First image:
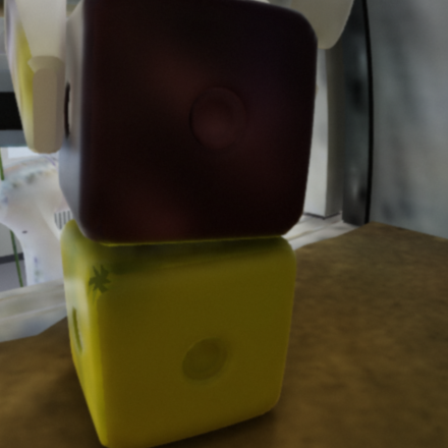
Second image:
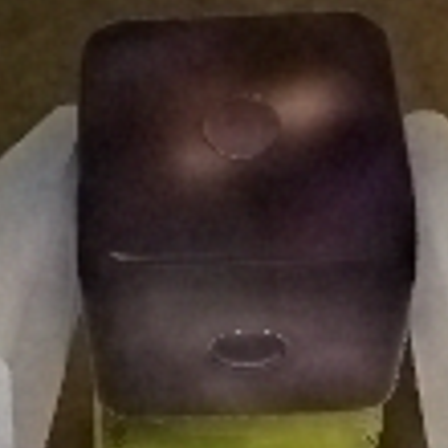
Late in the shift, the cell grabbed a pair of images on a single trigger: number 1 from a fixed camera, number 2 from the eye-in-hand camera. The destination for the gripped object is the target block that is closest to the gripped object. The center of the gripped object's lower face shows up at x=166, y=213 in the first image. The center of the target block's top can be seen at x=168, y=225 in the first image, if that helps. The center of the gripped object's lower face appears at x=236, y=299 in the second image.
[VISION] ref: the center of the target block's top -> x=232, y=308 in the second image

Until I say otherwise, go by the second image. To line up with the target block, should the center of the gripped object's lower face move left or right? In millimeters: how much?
0.3 mm left
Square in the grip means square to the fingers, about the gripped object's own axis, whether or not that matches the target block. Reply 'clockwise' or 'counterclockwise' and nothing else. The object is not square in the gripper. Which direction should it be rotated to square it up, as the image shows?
clockwise
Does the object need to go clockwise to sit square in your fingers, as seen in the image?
Yes
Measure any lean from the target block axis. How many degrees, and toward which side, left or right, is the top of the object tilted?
4 degrees, left
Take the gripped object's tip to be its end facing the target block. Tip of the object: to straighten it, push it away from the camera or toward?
Away
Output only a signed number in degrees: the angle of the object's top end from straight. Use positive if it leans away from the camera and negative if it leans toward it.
2
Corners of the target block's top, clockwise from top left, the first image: x=62, y=214, x=208, y=200, x=300, y=240, x=96, y=269
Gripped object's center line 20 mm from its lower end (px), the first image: x=172, y=100
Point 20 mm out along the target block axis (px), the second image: x=246, y=227
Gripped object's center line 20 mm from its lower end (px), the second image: x=238, y=208
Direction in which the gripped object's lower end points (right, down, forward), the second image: [0.05, 0.59, 0.80]
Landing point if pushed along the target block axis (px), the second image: x=235, y=307
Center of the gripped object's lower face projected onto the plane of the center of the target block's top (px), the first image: x=166, y=226
